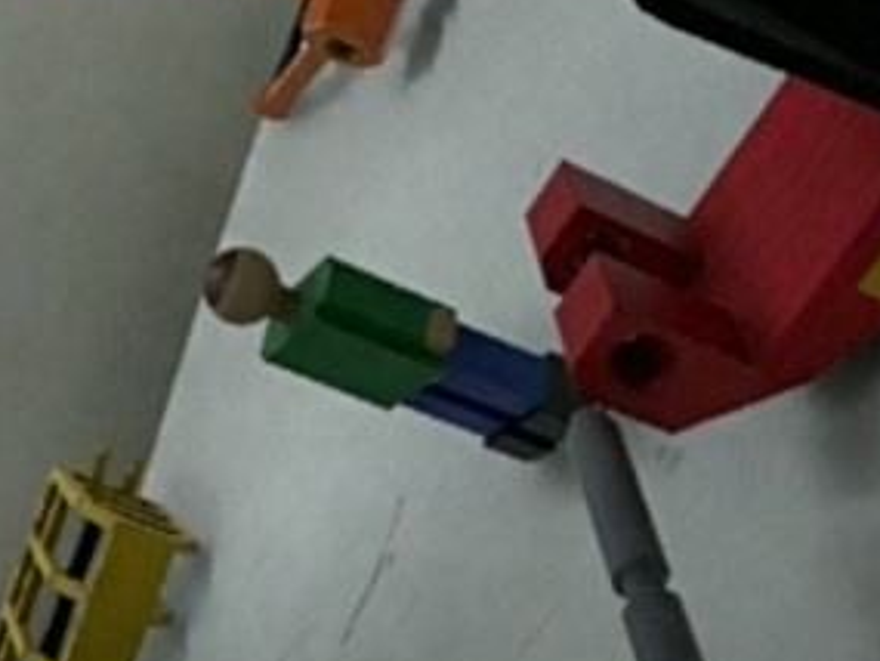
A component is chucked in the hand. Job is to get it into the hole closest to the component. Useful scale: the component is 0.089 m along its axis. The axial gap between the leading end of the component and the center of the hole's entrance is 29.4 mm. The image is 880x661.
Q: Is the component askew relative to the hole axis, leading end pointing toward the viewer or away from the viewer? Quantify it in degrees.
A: 0 degrees
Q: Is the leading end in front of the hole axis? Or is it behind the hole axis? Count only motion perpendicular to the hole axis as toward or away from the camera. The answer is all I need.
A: Behind
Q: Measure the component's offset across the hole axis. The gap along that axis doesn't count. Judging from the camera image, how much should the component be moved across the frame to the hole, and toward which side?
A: 10.0 mm toward the right
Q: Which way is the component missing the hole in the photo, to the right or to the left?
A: It's missing it to the left.
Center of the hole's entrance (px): [601, 259]
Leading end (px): [588, 419]
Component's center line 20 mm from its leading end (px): [617, 507]
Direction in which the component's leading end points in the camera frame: [-0.26, -0.45, 0.86]
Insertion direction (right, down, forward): [-0.26, -0.45, 0.85]
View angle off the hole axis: 34 degrees
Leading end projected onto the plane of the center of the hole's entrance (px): [551, 307]
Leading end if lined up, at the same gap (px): [643, 367]
